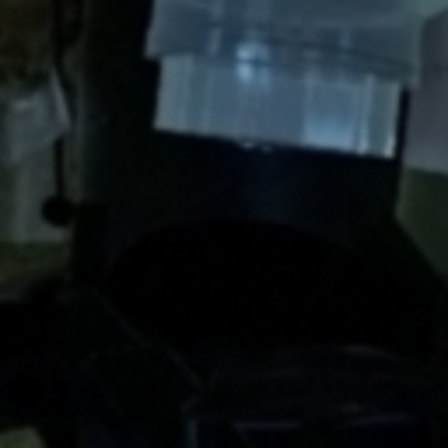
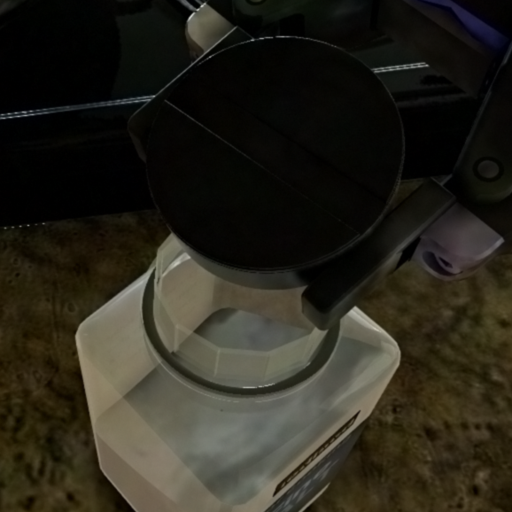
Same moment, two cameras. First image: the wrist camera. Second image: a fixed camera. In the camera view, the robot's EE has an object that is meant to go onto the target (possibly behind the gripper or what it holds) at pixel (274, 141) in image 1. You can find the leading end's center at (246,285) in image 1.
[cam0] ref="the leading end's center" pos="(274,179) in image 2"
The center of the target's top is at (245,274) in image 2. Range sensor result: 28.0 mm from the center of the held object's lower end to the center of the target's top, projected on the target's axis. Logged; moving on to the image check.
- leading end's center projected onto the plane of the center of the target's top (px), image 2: (261,245)
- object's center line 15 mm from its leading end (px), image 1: (239,345)
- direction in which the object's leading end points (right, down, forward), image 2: [0.32, 0.26, 0.91]

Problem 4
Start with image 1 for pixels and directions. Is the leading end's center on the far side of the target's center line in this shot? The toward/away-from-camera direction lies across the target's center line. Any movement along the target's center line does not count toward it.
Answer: no
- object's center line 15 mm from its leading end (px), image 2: (269,155)

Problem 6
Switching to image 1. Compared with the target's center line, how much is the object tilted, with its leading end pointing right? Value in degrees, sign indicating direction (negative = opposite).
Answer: -1

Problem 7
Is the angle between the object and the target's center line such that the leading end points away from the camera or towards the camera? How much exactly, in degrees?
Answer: towards, 22°

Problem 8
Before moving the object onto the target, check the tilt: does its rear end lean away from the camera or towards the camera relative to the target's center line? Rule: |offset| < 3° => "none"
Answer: away

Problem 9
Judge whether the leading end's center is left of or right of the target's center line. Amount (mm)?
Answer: left, 1.7 mm

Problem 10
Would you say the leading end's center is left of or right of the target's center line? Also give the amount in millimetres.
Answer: left, 1.7 mm
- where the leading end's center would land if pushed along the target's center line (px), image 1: (265,141)
